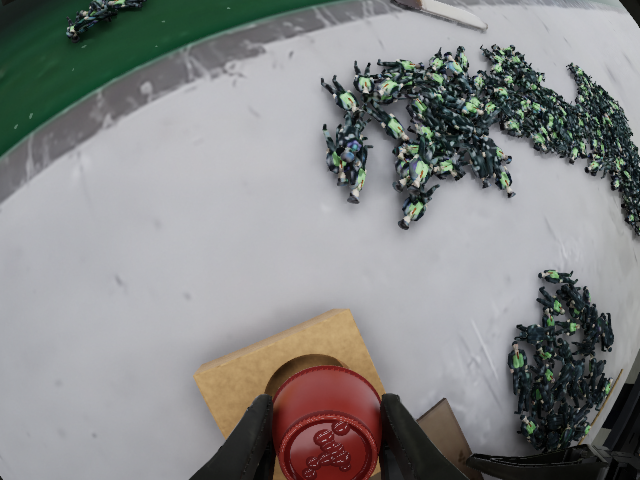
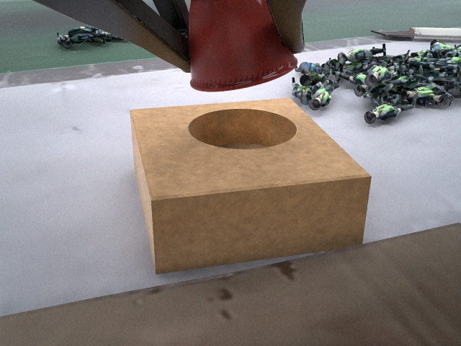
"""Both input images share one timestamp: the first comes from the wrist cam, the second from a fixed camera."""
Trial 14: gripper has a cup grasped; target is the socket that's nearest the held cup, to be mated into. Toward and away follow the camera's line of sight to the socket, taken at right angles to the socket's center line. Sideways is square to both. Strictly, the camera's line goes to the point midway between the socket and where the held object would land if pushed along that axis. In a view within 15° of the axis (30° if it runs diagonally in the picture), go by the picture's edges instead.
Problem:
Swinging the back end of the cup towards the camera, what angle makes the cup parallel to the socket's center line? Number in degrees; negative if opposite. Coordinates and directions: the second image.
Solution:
2

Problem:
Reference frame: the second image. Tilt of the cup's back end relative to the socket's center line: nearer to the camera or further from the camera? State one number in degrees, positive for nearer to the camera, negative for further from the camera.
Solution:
-2

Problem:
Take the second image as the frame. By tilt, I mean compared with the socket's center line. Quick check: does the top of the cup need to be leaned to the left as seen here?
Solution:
No.

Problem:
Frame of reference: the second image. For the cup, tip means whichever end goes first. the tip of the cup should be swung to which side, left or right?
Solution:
left

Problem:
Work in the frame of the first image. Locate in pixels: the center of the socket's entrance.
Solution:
[313, 402]

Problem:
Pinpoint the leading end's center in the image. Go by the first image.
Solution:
[326, 418]

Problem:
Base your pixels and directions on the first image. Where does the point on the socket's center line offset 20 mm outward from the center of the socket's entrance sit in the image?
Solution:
[325, 417]

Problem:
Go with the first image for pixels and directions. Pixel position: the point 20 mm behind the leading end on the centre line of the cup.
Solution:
[327, 441]

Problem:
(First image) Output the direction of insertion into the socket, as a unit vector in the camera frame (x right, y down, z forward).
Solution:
[-0.22, 0.21, 0.95]

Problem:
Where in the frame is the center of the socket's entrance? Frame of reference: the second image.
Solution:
[242, 127]

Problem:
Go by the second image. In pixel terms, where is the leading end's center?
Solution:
[243, 74]

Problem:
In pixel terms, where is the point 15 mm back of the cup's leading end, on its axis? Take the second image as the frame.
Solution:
[235, 32]

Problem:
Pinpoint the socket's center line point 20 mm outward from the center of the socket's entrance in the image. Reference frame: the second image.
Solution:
[243, 74]

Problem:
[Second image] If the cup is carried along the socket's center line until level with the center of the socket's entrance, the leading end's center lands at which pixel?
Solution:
[242, 127]

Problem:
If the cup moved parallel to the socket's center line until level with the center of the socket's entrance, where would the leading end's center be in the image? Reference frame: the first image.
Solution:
[314, 402]

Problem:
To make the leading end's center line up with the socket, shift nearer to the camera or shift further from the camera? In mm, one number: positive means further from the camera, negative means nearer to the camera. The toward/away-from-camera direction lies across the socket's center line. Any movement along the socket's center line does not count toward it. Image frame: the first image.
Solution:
-0.3
